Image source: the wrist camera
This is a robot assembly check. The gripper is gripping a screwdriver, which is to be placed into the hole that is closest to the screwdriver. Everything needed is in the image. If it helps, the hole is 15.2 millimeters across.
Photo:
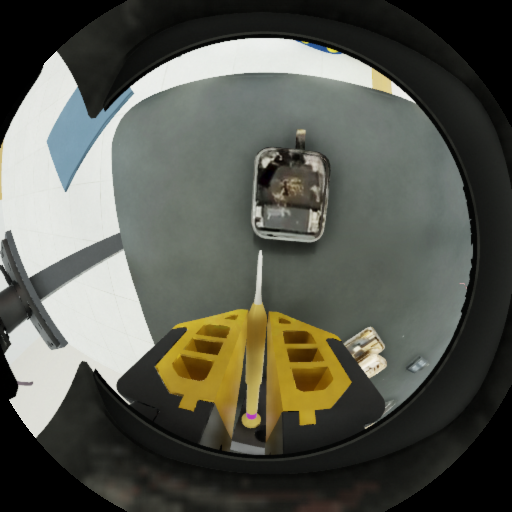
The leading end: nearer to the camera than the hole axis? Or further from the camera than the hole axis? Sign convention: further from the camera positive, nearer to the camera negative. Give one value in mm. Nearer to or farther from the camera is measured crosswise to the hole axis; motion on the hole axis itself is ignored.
5.1

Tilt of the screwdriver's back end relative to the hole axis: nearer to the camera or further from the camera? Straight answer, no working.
further

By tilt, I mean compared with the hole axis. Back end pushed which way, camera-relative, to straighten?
Toward the camera.

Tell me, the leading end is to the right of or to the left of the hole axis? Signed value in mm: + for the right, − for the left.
-13.1

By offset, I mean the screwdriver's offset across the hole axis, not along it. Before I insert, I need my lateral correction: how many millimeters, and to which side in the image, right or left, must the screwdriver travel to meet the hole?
13.1 mm, right

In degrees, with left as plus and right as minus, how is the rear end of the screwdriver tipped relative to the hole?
+7.1°

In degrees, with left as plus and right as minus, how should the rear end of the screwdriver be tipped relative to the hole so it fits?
-7.1°

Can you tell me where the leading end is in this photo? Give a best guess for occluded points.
[251, 421]

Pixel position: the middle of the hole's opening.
[264, 433]

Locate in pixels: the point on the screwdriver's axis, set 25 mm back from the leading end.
[252, 403]

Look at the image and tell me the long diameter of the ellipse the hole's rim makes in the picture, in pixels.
21

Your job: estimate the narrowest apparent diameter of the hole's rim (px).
17

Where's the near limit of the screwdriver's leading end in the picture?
[247, 428]

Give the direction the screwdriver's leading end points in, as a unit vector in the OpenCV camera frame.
[-0.04, 0.98, 0.19]

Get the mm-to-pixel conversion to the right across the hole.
1.3

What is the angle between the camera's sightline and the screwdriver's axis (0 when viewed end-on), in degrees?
31.1

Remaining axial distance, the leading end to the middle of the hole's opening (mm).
3.6 mm

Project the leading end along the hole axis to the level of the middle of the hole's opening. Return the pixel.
[250, 422]

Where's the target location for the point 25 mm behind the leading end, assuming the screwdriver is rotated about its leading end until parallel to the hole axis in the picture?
[254, 409]
